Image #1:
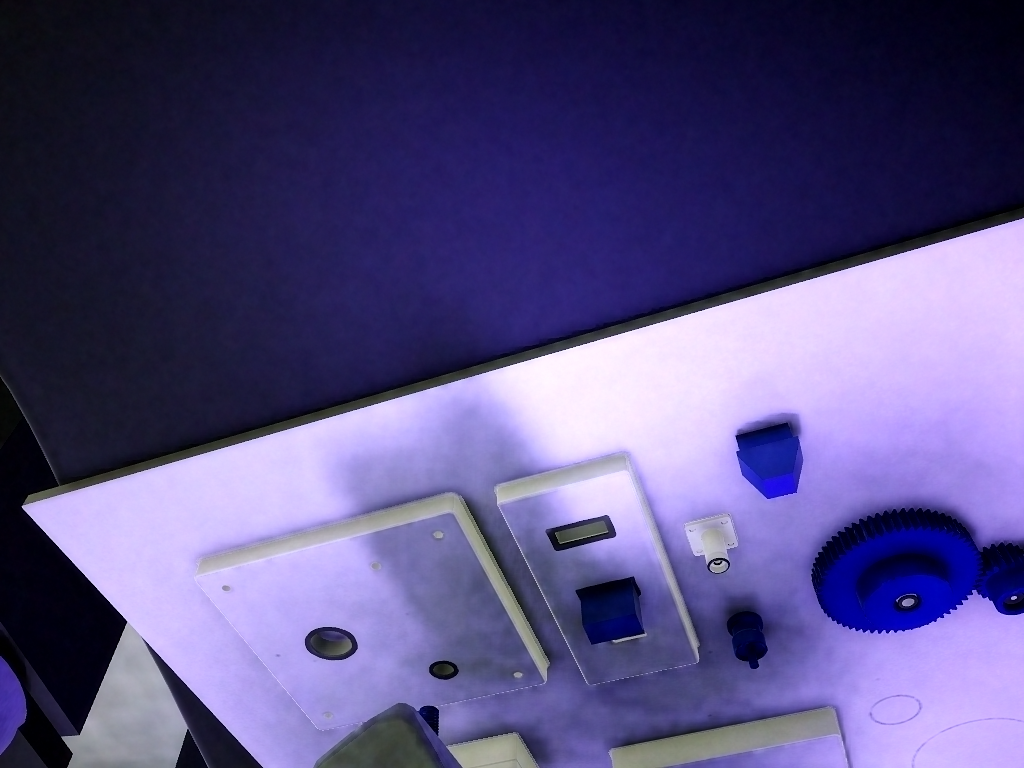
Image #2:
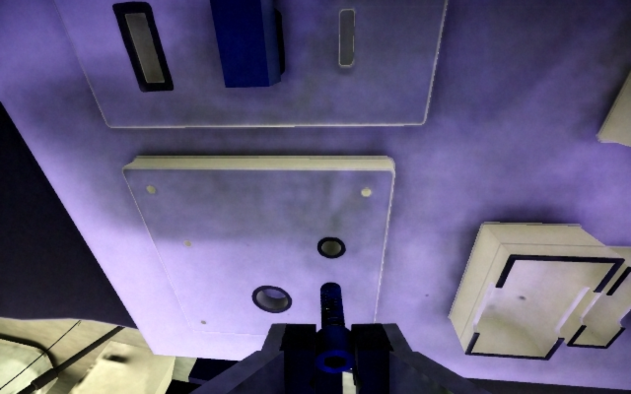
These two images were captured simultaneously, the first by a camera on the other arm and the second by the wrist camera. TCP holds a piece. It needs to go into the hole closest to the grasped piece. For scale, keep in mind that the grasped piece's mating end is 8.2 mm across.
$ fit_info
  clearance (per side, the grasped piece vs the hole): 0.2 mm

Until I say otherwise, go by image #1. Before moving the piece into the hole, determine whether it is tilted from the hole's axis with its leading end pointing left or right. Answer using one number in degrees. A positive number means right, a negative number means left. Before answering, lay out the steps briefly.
Leading end at x=429, y=710
10 mm back along its center line: x=428, y=733
If it were straight, that would be at x=427, y=732
The difference has a component of 0.9 px right
At about 2.48 px/mm, that's 0.9 / 2.48 = 0.4 mm
Its rear end leans asin(0.4 / 10) = 2° that way, so its leading end points left
So: -2
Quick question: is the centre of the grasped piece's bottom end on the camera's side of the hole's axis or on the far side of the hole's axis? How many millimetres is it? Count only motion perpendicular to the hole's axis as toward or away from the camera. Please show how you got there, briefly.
Image #1: leading end at x=429, y=710, hole at x=443, y=670
Image #2: leading end at x=330, y=288, hole at x=331, y=248
Let g be the gap along the axis, d the offset away from image #1's camera, and s the offset to the right in image #1
s ≈ -4.7 mm
In image #1 it looks 16.1 mm out along the axis: 0.81 g + 0.59 d = 16.1
In image #2 it looks 0.4 mm across the axis (right is positive): 0.92 d + 0.39 s = 0.4
Solving: g = 18.1 mm, d = 2.4 mm
So: Far side, 2.4 mm
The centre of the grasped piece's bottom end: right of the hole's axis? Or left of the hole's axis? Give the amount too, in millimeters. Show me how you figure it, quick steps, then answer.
Leading end at x=429, y=710, hole at x=443, y=670
Gap along the axis ≈ 18.1 mm
Pushed straight in, it lands at x=432, y=673
Its miss has a component of 11.0 px left
Scale that way ≈ 2.34 px/mm
Offset = 11.0 / 2.34 = 4.7 mm
So: Left, 4.7 mm
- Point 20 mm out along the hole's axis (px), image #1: x=440, y=711
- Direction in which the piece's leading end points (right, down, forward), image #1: [-0.03, -0.65, 0.76]
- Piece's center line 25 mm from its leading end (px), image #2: x=334, y=352
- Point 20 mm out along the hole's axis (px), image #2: x=329, y=282
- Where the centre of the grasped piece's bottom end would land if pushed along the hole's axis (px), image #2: x=331, y=256
